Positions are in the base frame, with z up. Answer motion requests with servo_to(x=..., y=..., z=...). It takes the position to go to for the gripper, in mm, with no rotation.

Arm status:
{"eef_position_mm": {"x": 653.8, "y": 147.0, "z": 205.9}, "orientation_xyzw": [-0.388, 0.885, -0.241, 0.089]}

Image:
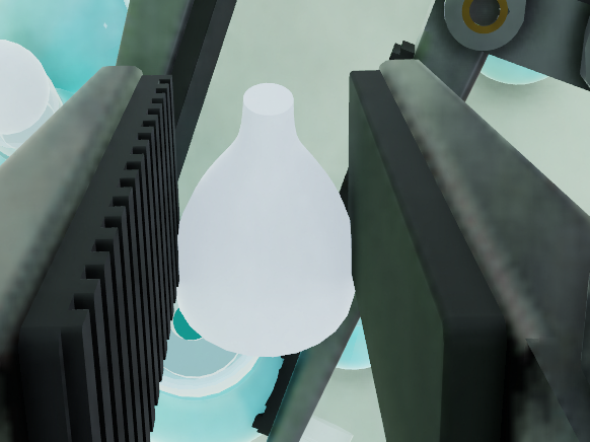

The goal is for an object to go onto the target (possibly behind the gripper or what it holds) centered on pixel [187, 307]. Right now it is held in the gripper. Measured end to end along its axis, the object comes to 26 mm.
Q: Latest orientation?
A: [-0.388, 0.885, -0.241, 0.089]

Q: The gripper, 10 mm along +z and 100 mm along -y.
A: servo_to(x=653.8, y=47.0, z=215.9)
